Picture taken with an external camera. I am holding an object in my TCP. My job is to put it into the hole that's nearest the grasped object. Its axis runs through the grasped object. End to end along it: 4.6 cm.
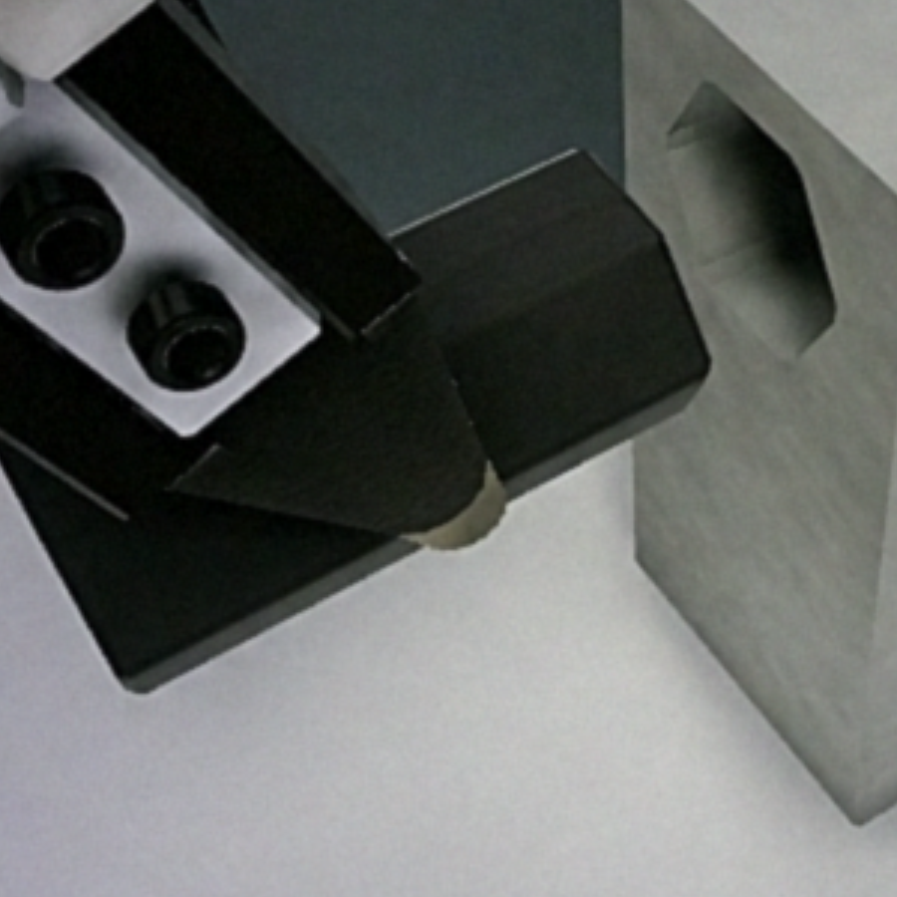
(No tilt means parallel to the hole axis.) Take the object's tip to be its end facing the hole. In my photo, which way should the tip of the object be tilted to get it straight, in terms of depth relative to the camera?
Away from the camera
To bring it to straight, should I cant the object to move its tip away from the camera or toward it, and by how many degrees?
Tip away from the camera, 6°
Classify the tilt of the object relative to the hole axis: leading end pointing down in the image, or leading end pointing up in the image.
Up
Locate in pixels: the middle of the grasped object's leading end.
(641, 277)
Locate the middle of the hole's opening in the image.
(748, 225)
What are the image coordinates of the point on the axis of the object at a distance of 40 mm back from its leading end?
(140, 525)
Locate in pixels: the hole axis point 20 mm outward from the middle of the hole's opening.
(524, 321)
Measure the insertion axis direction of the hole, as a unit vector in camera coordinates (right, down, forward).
[0.79, -0.39, 0.48]
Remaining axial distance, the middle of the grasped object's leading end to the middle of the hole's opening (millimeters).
10 mm
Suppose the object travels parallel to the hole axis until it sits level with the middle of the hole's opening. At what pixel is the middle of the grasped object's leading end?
(750, 230)
